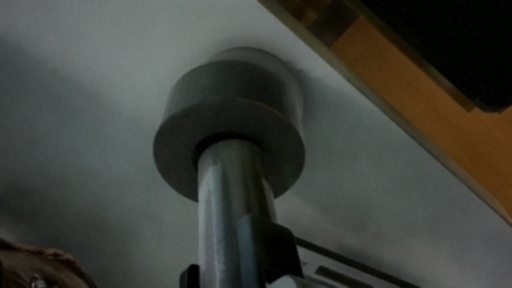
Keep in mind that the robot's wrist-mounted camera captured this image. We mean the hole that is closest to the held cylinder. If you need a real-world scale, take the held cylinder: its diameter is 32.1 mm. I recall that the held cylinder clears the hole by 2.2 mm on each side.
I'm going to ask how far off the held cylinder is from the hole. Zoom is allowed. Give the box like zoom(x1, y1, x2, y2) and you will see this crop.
zoom(170, 90, 330, 250)
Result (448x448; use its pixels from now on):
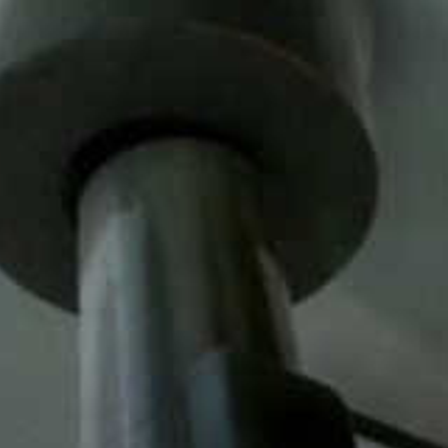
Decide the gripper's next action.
Swing the held cylinder's tail end 7° left, pivoting on its leading end. Move the held cylinder 1.6 mm left and 1.8 mm farther from the camera. Then push it straight in.
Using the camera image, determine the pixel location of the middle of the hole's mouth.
(165, 198)
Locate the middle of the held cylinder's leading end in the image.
(174, 207)
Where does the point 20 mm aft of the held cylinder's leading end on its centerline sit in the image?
(184, 297)
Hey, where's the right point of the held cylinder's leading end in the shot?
(267, 206)
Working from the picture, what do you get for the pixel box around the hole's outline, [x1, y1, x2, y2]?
[60, 117, 270, 270]
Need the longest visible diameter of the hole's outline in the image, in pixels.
211
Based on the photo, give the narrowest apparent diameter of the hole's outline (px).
153
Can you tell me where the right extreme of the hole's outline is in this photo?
(270, 206)
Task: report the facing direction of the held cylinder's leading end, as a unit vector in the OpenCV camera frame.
[-0.12, -0.66, 0.74]
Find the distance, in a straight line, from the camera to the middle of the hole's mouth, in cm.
18.9 cm
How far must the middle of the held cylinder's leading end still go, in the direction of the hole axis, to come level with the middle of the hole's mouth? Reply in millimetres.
3.9 mm
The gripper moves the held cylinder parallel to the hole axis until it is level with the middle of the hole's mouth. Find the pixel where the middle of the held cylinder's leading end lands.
(175, 191)
